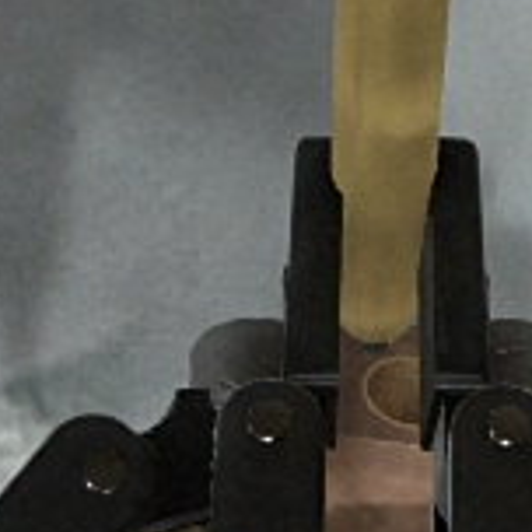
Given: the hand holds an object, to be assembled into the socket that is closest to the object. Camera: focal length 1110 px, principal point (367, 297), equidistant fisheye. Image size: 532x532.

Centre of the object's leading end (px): (373, 350)
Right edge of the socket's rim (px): (455, 402)
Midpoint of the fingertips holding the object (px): (384, 176)
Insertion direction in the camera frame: [-0.16, 0.74, 0.66]
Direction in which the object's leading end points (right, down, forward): [-0.01, 0.42, 0.91]
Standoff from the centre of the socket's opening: 9.6 mm
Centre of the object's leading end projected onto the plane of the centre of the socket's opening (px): (365, 386)
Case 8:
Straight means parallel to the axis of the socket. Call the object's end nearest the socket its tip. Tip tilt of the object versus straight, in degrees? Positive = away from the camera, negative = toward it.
+25°
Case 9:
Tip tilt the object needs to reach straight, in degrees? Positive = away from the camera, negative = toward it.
-25°
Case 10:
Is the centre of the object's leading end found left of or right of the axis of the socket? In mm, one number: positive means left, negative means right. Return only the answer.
+8.7
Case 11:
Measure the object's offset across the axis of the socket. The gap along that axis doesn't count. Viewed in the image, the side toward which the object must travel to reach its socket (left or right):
Right
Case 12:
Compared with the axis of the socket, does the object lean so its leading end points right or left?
Right
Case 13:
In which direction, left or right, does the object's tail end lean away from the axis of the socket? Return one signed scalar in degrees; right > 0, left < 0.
-3
